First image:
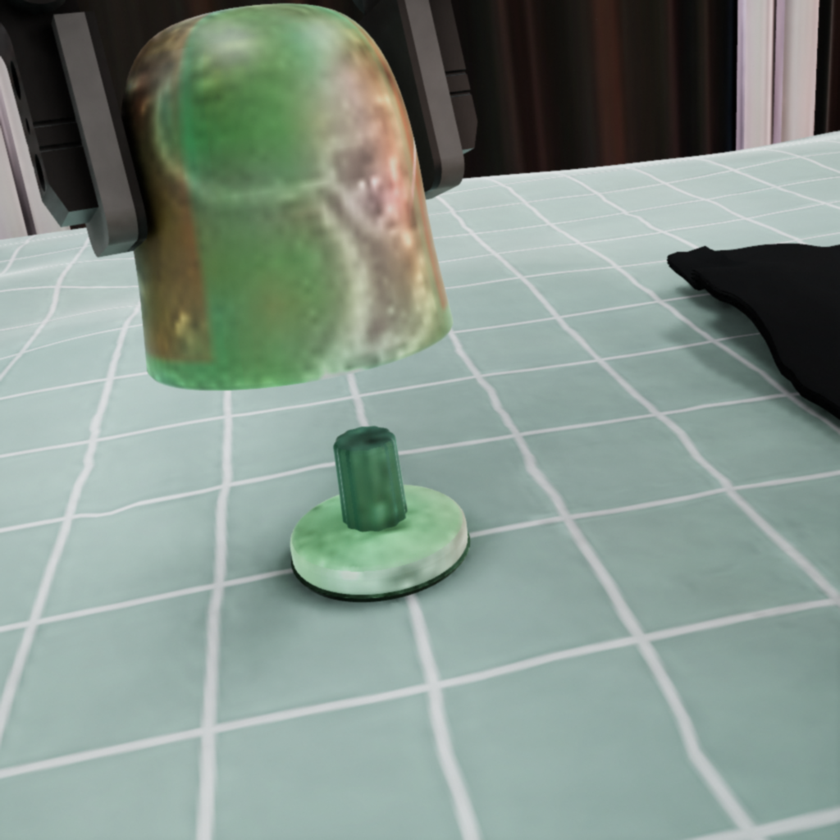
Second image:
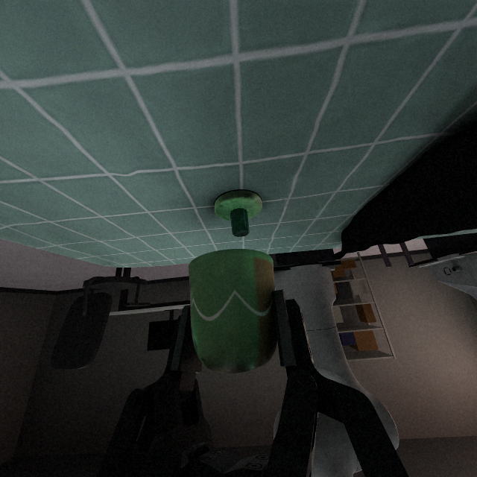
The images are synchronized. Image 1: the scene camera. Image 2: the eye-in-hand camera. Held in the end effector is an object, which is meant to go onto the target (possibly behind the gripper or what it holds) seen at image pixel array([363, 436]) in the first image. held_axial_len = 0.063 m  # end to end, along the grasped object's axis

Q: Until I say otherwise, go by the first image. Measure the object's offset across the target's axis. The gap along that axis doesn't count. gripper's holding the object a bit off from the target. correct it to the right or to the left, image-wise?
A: to the right

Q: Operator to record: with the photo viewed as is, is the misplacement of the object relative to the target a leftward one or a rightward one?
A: Leftward

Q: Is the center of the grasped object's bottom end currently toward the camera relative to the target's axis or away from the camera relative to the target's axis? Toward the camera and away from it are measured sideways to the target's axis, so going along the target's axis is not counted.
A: Toward

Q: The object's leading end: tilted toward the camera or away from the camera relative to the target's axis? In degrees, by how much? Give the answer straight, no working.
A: Toward, 6°
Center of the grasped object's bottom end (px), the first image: (302, 346)
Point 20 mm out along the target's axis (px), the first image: (349, 347)
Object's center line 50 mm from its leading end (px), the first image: (259, 83)
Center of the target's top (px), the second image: (240, 234)
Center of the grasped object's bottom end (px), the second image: (231, 265)
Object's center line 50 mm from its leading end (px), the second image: (237, 344)
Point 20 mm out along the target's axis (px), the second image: (243, 259)
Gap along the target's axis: 22 mm
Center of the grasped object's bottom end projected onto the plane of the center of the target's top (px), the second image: (228, 236)
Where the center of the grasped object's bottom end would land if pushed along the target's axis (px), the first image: (319, 448)

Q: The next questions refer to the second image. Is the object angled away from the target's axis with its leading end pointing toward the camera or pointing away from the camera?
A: Away

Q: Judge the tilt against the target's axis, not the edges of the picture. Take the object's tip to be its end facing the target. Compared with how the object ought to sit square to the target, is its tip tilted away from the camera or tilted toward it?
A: Away from the camera
